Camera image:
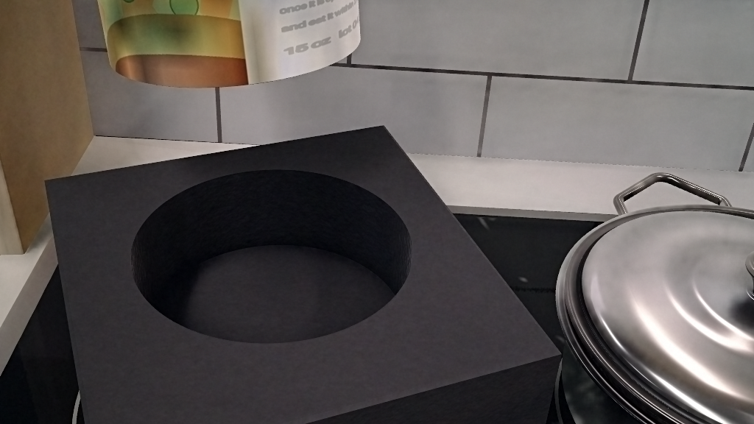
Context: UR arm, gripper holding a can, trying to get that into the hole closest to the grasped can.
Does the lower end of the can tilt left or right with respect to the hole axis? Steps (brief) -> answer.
Lower end at (236, 46)
10 mm back along its center line: (232, 7)
If it were straight, that would be at (235, 9)
The difference has a component of 2.9 px left
At about 4.06 px/mm, that's 2.9 / 4.06 = 0.7 mm
Its back end leans asin(0.7 / 10) = 4° that way, so its lower end points right
So: right

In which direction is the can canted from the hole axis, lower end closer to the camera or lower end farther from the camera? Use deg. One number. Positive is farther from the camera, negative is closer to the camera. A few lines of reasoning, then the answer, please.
Lower end at (236, 46)
10 mm back along its center line: (232, 7)
If it were straight, that would be at (235, 9)
The difference has a component of 2.4 px farther from the camera
At about 1.59 px/mm, that's 2.4 / 1.59 = 1.5 mm
Its back end leans asin(1.5 / 10) = 9° that way, so its lower end points closer to the camera
So: -9

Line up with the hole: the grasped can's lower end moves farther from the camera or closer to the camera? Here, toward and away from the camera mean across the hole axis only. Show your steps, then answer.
Lower end at (236, 46), hole at (273, 245)
Gap along the axis ≈ 32.7 mm
Pushed straight in, it lands at (242, 155)
Its miss has a component of 91.1 px farther from the camera
Scale that way ≈ 2.2 px/mm
Offset = 91.1 / 2.2 = 41.4 mm
So: closer

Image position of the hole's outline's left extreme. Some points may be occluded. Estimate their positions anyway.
(130, 252)

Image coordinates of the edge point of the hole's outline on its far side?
(268, 169)

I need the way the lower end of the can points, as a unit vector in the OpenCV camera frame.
[0.05, 0.88, 0.46]

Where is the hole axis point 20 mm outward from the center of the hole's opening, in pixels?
(271, 175)

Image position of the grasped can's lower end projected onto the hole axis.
(270, 127)
